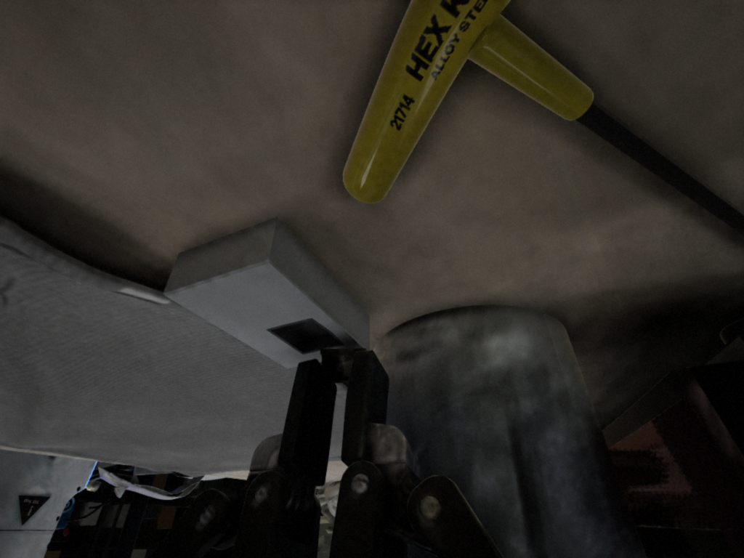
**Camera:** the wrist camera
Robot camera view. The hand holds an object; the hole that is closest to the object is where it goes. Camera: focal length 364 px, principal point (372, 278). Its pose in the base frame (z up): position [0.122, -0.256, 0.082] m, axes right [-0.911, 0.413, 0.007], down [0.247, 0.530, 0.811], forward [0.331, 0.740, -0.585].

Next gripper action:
Swing the object's rear end 9° closer to the camera, pivoting on its leading end. Roll it 19° counterclockwise, as seen from its rear end. Move the object 16.0 mm left and 1.9 mm closer to the camera. Then guide it straight in.
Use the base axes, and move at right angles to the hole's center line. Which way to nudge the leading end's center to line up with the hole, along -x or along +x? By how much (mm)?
+x, 12.6 mm
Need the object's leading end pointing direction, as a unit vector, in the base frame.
[-0.08, -0.14, -0.99]
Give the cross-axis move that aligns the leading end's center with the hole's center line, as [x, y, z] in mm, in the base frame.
[12.6, -10.0, 0.0]
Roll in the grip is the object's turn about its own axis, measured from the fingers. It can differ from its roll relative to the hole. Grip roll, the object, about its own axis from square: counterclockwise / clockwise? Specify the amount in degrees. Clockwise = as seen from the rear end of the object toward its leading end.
clockwise, 15°
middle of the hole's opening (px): (308, 337)
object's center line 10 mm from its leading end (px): (347, 382)
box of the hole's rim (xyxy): [270, 319, 342, 352]
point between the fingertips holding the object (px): (344, 369)
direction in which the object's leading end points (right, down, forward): [0.01, -0.89, 0.45]
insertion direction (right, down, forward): [-0.01, -0.81, 0.59]
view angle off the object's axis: 75°
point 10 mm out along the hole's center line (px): (305, 362)
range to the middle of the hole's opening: 14.5 cm
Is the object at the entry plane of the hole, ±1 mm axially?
no
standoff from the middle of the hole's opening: 5.9 mm
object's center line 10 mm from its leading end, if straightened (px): (347, 380)
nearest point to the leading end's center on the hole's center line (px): (306, 351)
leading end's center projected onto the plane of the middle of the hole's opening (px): (348, 341)
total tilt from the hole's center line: 9°
